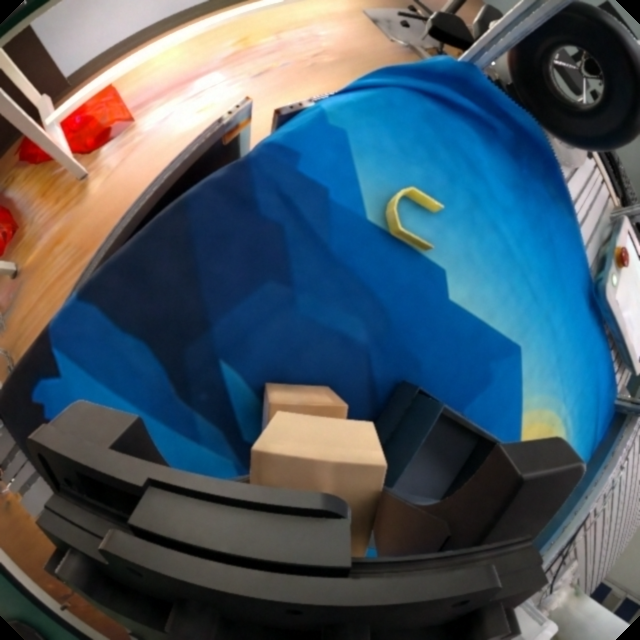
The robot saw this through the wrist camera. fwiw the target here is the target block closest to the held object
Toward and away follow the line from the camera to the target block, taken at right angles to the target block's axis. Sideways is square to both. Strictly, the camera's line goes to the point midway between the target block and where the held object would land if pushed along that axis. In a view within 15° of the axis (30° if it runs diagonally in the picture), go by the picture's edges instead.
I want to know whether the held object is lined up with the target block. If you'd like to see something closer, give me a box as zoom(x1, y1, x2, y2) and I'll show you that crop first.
zoom(230, 340, 420, 530)
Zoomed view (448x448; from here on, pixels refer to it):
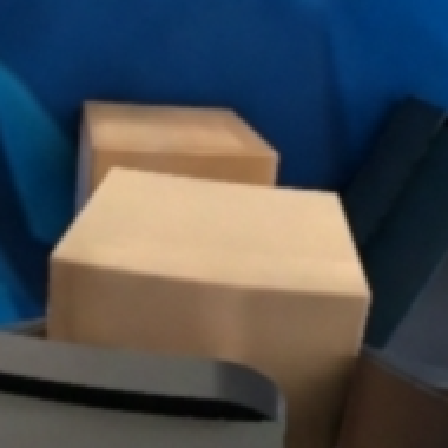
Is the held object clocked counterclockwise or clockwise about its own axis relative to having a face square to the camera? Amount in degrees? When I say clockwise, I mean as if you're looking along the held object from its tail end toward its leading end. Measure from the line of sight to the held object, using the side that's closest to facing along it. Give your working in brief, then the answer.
Across its leading end, its midline runs from [103, 267] to [320, 293]
Square to the camera, that would run from [103, 265] to [320, 295]
So it's rolled about 1° counterclockwise
So: Counterclockwise, 1°
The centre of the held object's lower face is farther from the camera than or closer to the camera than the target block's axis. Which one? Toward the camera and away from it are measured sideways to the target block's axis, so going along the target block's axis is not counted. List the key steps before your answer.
Leading end at [211, 283], target block at [179, 235]
Gap along the axis ≈ 40.2 mm
Pushed straight on, it lands at [183, 226]
Its miss has a component of 7.4 px closer to the camera
Scale that way ≈ 2.74 px/mm
Offset = 7.4 / 2.74 = 2.7 mm
So: Closer
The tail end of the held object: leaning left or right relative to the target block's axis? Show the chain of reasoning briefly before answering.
Leading end at [211, 283]
30 mm back along its center line: [203, 337]
If it were straight, that would be at [240, 339]
The difference has a component of 32.1 px left
At about 4.29 px/mm, that's 32.1 / 4.29 = 7.5 mm
Its tail end leans asin(7.5 / 30) = 14° that way, so its leading end points right
So: Left
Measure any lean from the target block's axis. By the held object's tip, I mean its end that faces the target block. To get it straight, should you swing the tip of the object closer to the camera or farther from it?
closer
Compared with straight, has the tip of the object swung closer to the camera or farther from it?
farther
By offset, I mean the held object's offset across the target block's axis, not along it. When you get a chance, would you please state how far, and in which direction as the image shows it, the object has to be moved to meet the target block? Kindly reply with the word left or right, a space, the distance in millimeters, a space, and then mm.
left 2.4 mm
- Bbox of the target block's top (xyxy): [81, 145, 279, 311]
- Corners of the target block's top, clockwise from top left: [92, 145], [279, 152], [258, 310], [81, 311]
